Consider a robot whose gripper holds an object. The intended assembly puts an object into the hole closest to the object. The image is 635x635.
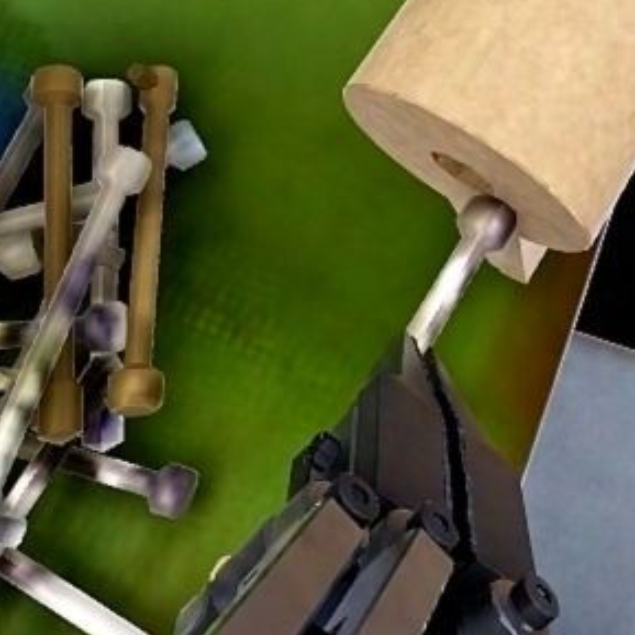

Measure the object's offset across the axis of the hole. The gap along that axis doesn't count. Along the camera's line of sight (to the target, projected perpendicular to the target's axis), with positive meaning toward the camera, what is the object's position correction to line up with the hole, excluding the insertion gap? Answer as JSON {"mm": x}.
{"mm": 3.6}
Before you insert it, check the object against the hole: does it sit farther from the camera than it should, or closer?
Farther
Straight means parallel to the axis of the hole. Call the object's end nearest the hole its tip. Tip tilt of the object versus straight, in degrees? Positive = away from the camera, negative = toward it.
+4.0°
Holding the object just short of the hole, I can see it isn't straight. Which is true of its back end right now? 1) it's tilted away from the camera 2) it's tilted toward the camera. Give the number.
2
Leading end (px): [497, 205]
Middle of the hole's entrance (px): [463, 173]
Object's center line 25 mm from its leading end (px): [431, 317]
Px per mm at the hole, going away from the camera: 1.2
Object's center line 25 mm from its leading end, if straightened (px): [428, 317]
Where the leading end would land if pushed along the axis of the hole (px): [500, 202]
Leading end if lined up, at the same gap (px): [460, 177]
